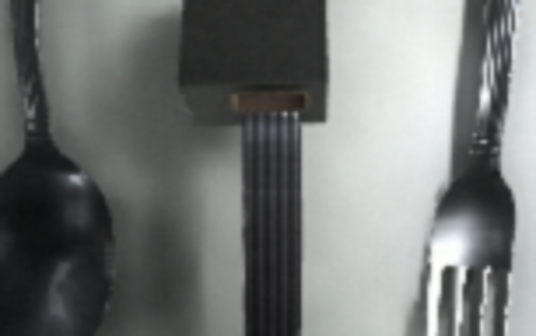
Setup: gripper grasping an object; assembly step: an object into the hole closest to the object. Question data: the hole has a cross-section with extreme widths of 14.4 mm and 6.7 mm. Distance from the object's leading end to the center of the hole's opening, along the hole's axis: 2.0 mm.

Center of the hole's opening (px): [270, 102]
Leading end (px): [271, 110]
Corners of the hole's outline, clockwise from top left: [233, 94], [305, 92], [305, 109], [237, 111]
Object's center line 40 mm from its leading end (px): [271, 293]
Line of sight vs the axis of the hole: 59 degrees
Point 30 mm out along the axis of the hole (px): [269, 240]
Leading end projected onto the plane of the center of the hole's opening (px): [271, 102]
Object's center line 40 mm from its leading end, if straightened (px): [269, 303]
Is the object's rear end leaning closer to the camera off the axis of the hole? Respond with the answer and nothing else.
No
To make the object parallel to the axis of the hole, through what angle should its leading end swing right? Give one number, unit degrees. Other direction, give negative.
1
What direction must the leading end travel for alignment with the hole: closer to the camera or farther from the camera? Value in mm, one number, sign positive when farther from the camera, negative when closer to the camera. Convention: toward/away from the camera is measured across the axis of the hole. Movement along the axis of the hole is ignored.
0.1
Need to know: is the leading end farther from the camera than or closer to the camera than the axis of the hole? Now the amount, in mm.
Closer, 0.1 mm
